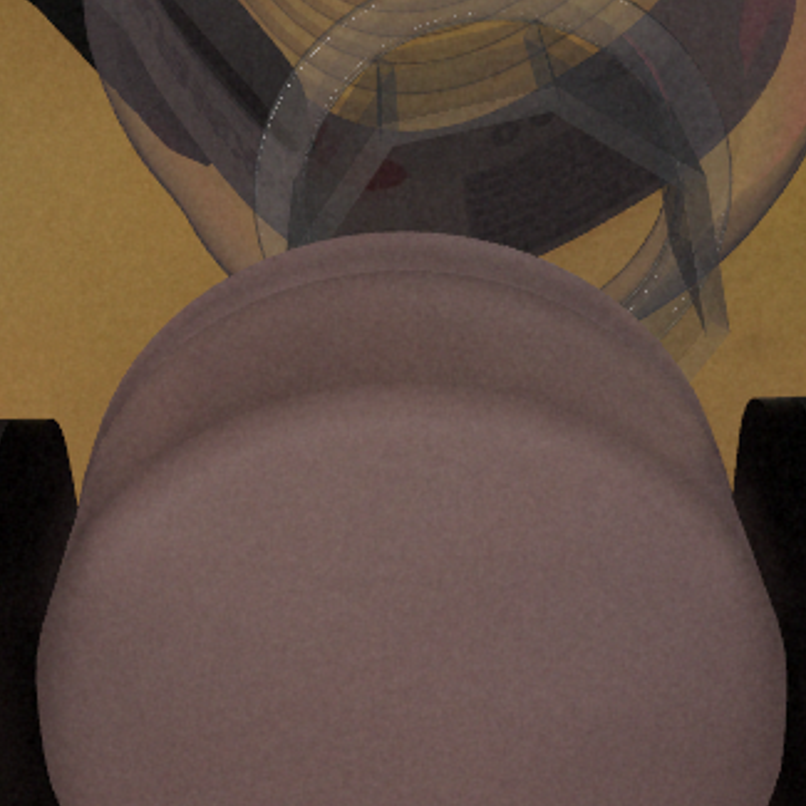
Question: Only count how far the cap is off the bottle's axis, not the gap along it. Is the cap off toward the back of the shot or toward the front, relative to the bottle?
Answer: Toward the back

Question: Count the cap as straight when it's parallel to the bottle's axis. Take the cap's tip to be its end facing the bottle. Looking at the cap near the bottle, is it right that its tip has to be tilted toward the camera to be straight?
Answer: Yes

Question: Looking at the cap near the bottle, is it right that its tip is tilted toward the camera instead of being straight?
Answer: No

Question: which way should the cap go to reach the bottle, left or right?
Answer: right

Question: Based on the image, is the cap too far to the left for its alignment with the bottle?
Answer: Yes
